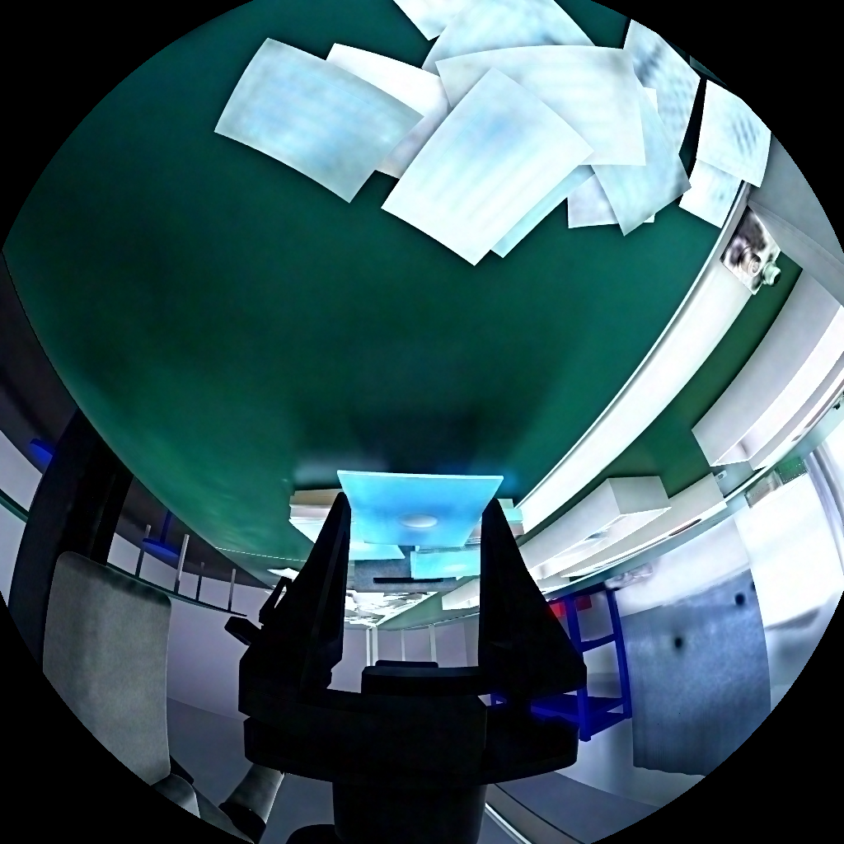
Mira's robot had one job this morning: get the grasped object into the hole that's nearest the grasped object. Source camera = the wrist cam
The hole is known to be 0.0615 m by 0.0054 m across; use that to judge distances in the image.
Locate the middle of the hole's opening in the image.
[408, 580]
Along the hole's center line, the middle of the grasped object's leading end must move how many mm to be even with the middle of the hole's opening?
Hard to tell when looking along the axis: about 96 to 126 mm. A side view would help.
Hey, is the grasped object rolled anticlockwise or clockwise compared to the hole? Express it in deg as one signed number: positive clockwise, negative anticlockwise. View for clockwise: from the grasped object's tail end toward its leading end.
4
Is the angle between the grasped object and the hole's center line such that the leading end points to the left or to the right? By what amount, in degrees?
2° right
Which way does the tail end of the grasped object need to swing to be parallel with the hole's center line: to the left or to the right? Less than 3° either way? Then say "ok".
ok
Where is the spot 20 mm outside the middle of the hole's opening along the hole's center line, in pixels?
[409, 576]
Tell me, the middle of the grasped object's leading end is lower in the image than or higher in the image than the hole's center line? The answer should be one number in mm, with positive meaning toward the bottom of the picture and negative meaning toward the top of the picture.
-3
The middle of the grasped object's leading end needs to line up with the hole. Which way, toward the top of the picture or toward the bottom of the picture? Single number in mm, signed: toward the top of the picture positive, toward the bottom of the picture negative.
-3
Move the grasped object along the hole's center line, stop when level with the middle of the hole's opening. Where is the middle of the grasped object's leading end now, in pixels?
[406, 576]
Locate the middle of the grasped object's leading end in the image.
[413, 544]
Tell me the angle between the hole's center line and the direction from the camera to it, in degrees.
10
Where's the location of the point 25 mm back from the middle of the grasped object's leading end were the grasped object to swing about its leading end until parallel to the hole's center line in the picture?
[416, 531]
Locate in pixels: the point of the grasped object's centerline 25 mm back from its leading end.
[415, 531]
